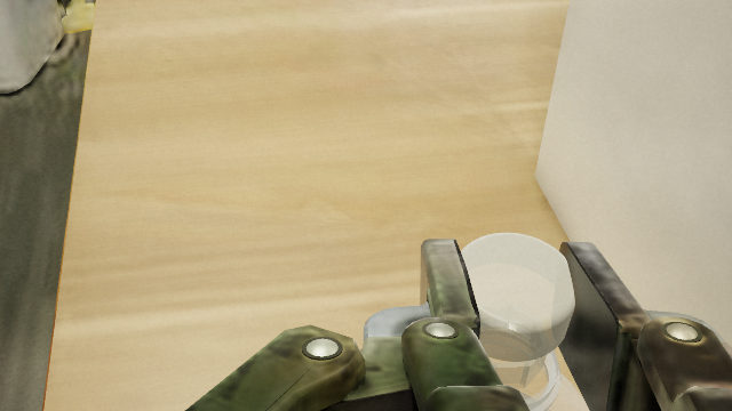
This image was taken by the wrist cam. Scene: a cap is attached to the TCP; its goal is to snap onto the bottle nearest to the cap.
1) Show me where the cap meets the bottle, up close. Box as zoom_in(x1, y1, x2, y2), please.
zoom_in(380, 181, 610, 411)
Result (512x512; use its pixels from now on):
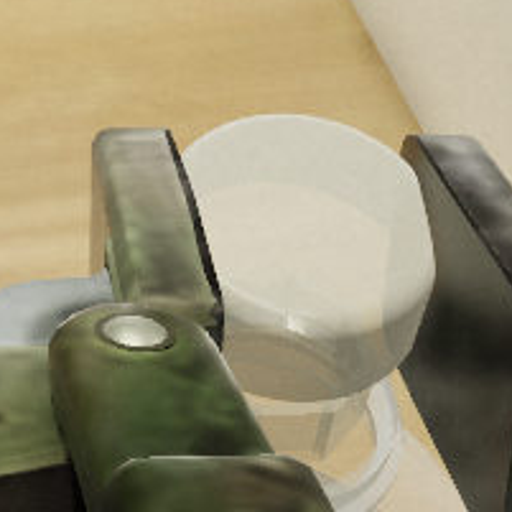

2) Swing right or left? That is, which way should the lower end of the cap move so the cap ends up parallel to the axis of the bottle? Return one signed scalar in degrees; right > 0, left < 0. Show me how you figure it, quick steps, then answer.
Lower end at [284, 286]
10 mm back along its center line: [300, 219]
If it were straight, that would be at [299, 211]
The difference has a component of 2.7 px right
At about 11.38 px/mm, that's 2.7 / 11.38 = 0.2 mm
Its upper end leans asin(0.2 / 10) = 1° that way, so its lower end points left
Final answer: +1

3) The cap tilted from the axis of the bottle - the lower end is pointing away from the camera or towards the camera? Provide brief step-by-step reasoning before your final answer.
If it were straight, the cap would be seen about 43° from end-on
It's seen about 38° from end-on
Its upper end leans 43 - 38 = 5° towards the camera, so its lower end points away from the camera
Final answer: away

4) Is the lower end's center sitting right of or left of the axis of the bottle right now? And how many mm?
left, 0.2 mm

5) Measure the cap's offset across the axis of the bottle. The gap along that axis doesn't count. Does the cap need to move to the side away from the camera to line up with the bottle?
Yes

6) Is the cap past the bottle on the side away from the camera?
No
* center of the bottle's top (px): [276, 339]
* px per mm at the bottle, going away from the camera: 7.5
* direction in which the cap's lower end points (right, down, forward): [-0.02, 0.70, 0.72]
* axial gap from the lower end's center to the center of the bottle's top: 13.9 mm
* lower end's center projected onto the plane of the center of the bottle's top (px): [265, 381]
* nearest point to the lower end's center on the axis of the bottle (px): [295, 244]
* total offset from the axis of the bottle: 5.7 mm
